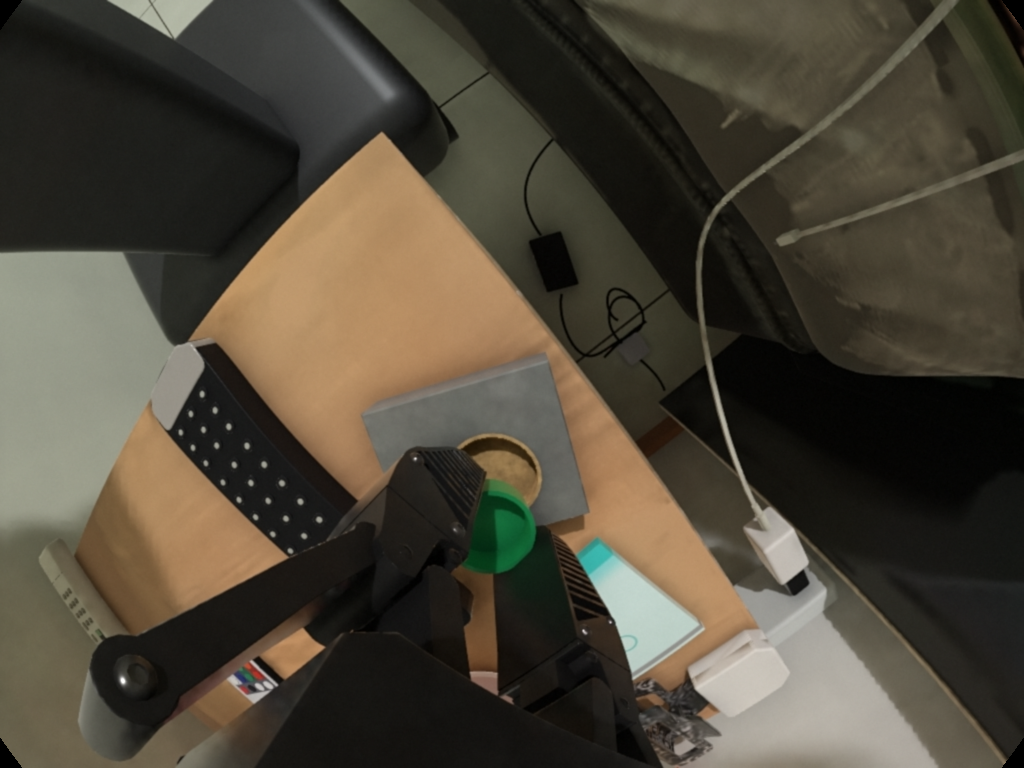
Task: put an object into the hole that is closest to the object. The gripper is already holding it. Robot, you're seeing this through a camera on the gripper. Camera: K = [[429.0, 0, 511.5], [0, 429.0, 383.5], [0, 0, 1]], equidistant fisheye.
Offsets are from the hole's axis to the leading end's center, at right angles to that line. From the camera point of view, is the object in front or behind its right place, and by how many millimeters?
Behind, 12.2 mm

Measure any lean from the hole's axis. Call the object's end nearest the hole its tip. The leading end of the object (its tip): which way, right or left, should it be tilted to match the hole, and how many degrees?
Right, 6.5°

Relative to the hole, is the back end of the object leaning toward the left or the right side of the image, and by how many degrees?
Toward the right side, 6.5 degrees

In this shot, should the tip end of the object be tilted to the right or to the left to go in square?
It should be tilted to the right.

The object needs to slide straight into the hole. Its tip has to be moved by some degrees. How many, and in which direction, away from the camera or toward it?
9.5 degrees, toward the camera.

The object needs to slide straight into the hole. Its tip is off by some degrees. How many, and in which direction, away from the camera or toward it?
9.5 degrees, away from the camera.
